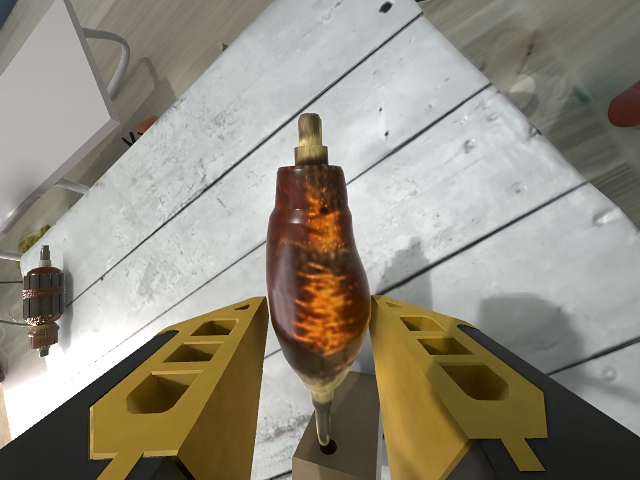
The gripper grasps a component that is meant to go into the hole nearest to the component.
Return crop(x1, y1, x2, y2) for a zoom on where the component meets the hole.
crop(260, 370, 370, 480)
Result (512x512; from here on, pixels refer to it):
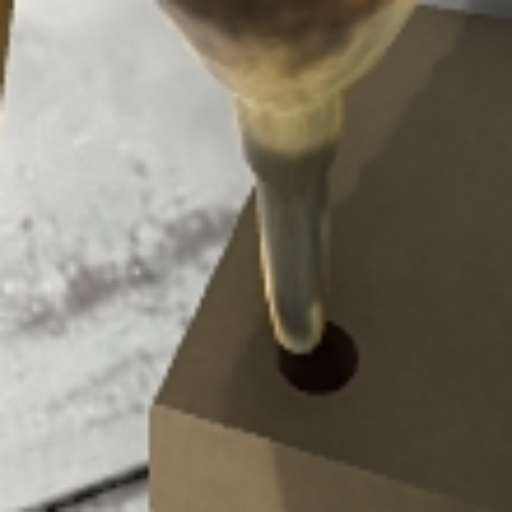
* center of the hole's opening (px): [317, 355]
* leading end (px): [299, 327]
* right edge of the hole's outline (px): [358, 356]
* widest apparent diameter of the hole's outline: 81 px
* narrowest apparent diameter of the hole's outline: 75 px
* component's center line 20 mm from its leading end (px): [291, 197]
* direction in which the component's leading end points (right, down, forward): [0.05, 0.96, 0.28]
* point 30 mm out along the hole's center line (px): [313, 79]
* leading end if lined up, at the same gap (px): [317, 324]
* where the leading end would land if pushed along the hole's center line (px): [300, 358]
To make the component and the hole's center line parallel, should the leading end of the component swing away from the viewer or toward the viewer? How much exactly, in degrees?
toward, 19.5 degrees
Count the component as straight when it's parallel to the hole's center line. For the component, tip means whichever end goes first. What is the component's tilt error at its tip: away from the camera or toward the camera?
The tip is off by 19.5° away from the camera.
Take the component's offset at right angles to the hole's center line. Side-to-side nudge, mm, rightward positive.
2.0 mm
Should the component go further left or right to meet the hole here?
right
